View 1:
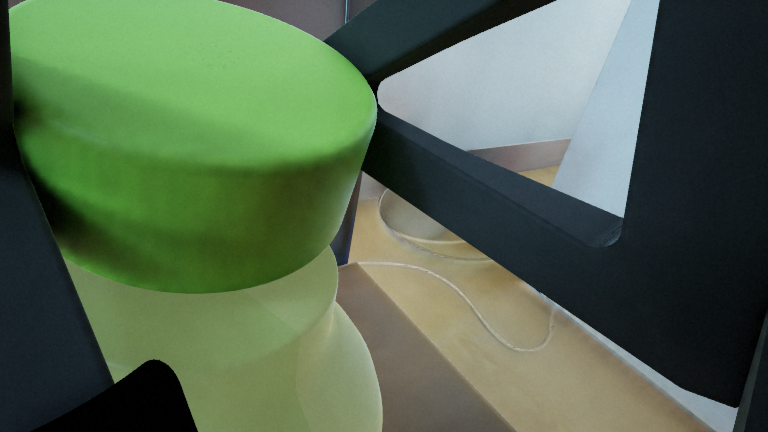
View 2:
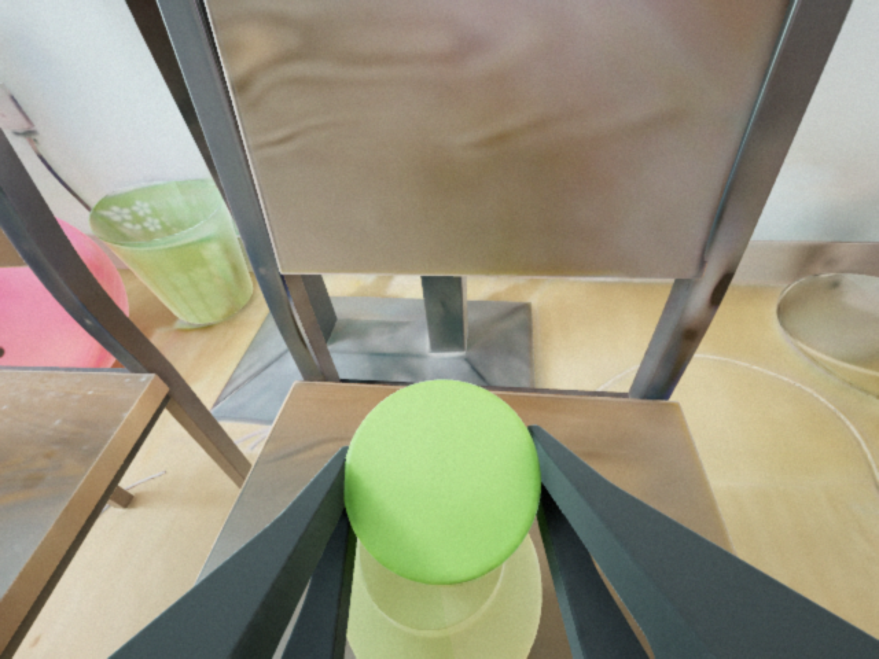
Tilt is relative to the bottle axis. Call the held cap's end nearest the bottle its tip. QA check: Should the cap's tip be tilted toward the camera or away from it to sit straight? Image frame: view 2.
The tip should be tilted 11° toward the camera.
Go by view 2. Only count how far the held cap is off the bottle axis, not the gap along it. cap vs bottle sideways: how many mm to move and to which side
6.9 mm, left
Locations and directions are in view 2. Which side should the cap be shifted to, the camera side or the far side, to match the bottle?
The camera side, 10.2 mm.
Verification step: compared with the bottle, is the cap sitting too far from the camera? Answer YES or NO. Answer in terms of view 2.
YES
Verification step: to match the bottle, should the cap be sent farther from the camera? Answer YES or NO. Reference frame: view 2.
NO
